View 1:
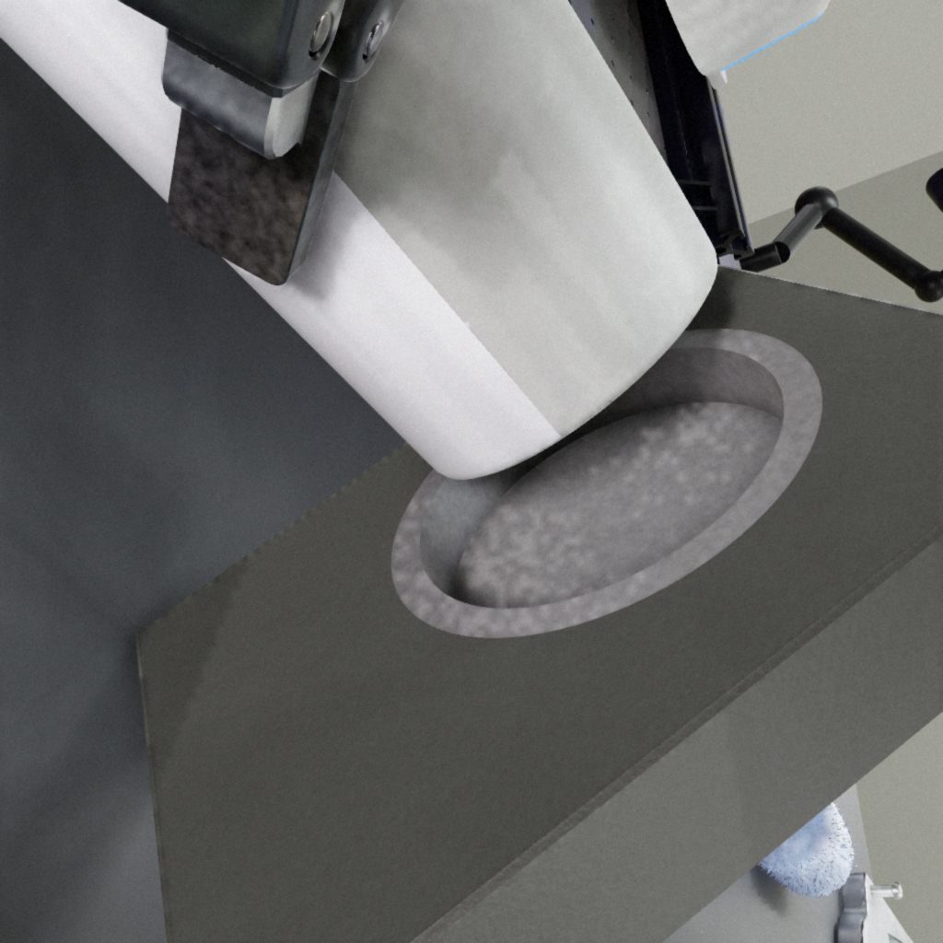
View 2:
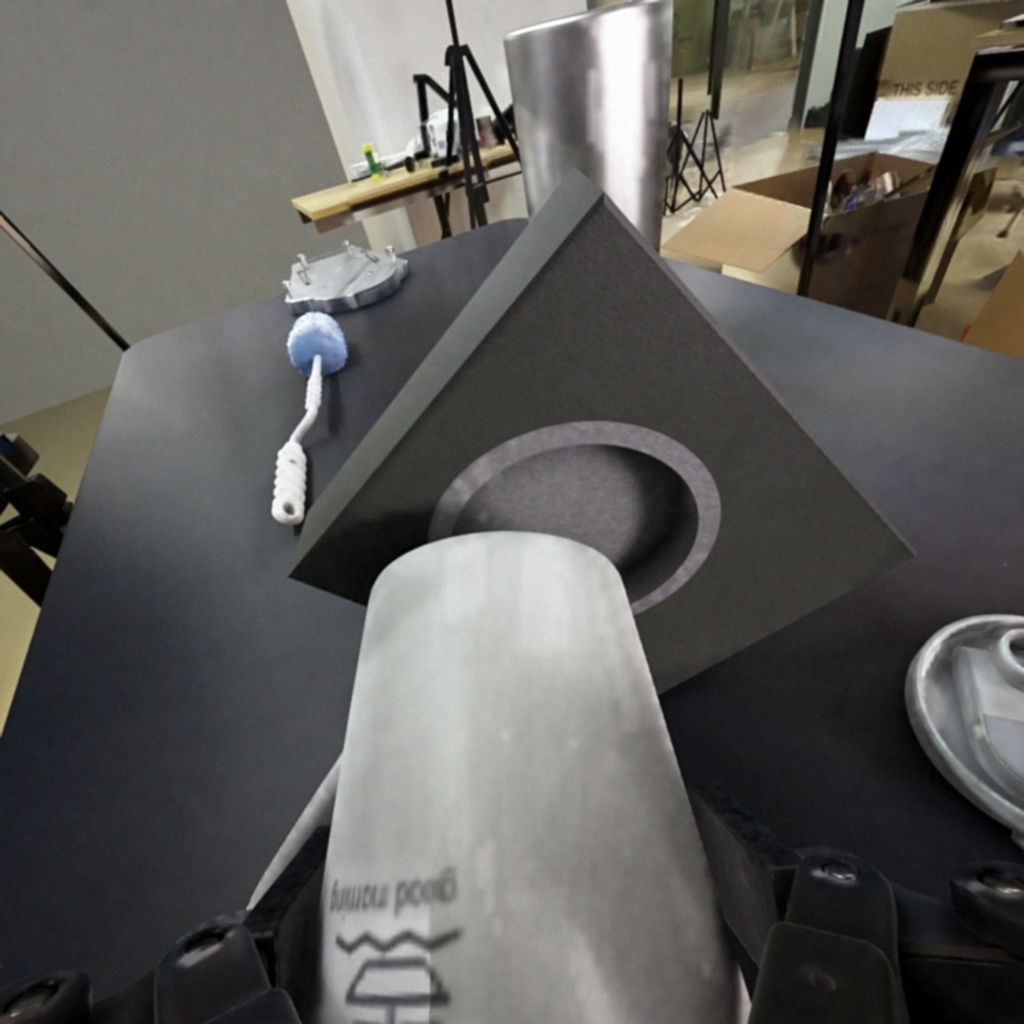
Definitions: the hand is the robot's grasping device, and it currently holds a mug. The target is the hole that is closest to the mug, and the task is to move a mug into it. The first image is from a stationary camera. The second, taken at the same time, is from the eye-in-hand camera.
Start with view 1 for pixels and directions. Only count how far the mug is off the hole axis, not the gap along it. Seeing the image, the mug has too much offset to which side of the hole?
The right

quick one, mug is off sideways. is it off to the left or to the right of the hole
to the right

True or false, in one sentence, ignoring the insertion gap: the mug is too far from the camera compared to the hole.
True, it is too far from the camera.

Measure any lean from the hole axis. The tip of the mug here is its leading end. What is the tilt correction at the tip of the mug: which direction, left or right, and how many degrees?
Left, 10°

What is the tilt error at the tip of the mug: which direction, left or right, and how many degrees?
Right, 10°

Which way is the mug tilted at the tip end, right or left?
Right

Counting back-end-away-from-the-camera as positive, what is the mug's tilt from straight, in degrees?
7 degrees

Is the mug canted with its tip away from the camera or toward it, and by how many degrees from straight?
Tip toward the camera, 7°

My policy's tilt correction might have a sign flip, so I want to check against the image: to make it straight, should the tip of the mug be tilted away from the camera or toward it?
The tip should be tilted away from the camera.
